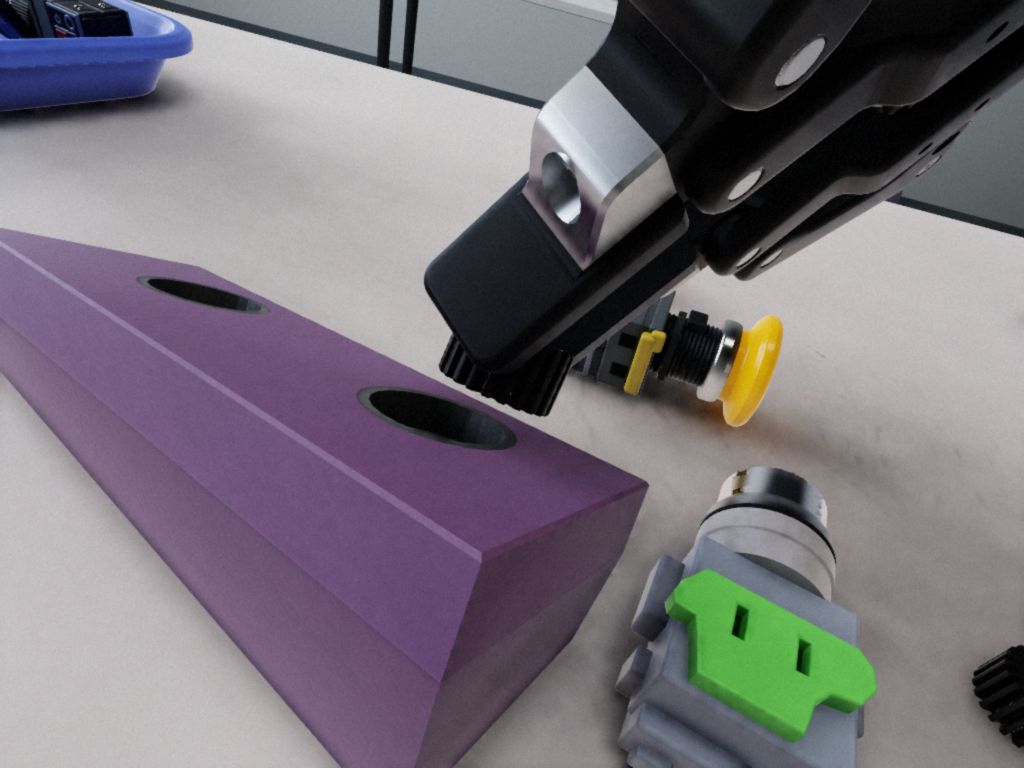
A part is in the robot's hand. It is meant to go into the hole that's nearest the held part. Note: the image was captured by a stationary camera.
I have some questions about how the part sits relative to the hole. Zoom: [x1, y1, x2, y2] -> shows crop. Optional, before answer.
[320, 200, 690, 570]
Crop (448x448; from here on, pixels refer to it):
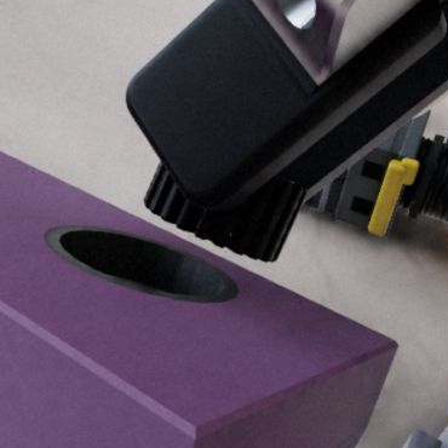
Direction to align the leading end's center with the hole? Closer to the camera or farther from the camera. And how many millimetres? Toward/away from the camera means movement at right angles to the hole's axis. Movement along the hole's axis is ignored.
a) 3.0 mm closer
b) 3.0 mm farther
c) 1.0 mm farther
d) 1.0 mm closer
a
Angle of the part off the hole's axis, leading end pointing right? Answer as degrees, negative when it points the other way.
-6
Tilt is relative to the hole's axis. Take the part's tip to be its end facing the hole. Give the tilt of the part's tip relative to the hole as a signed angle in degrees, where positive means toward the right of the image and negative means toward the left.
-6°
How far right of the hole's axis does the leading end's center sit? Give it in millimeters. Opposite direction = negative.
7.9
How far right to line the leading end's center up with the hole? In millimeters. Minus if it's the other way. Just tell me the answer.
-7.9
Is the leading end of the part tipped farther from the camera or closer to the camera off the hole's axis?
Closer
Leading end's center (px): (209, 232)
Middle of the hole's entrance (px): (144, 260)
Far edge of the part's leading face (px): (209, 223)
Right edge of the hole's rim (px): (224, 286)
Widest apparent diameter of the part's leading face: 146 px
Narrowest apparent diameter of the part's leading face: 19 px
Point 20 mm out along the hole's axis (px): (185, 129)
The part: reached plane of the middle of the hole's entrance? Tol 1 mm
No
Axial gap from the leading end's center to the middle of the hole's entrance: 6.4 mm
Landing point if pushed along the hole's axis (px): (196, 271)
